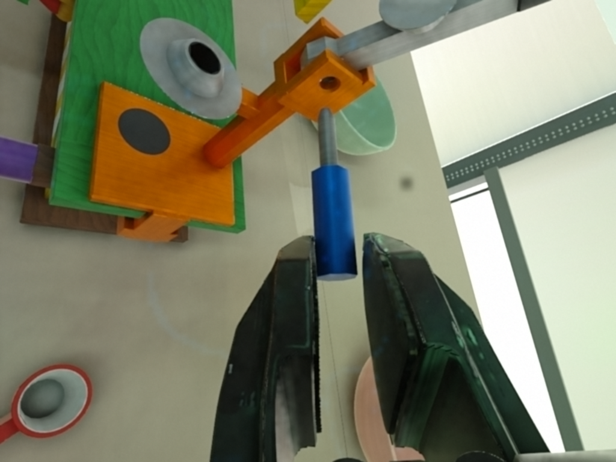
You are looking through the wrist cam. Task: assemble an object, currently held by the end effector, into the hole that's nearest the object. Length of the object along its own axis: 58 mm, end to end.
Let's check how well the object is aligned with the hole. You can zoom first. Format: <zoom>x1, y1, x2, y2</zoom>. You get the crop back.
<zoom>240, 30, 400, 190</zoom>
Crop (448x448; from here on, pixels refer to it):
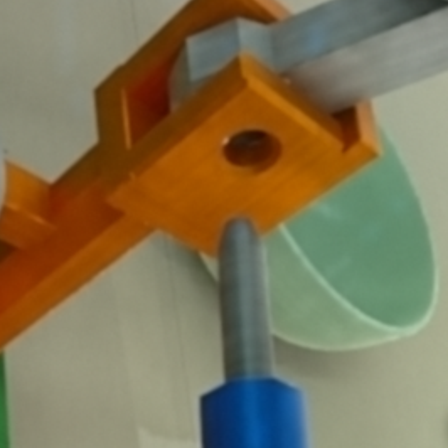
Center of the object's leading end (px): [238, 224]
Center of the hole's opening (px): [249, 152]
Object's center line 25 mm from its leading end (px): [251, 407]
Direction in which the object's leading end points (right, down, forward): [-0.04, -0.95, 0.31]
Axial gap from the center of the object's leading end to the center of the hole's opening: 9.0 mm
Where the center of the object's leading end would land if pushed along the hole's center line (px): [230, 163]
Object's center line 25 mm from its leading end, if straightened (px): [263, 407]

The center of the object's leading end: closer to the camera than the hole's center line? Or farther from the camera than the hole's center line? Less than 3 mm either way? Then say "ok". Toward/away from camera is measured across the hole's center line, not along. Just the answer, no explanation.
ok

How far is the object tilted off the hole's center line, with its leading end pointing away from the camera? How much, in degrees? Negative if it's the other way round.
1
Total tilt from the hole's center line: 3°
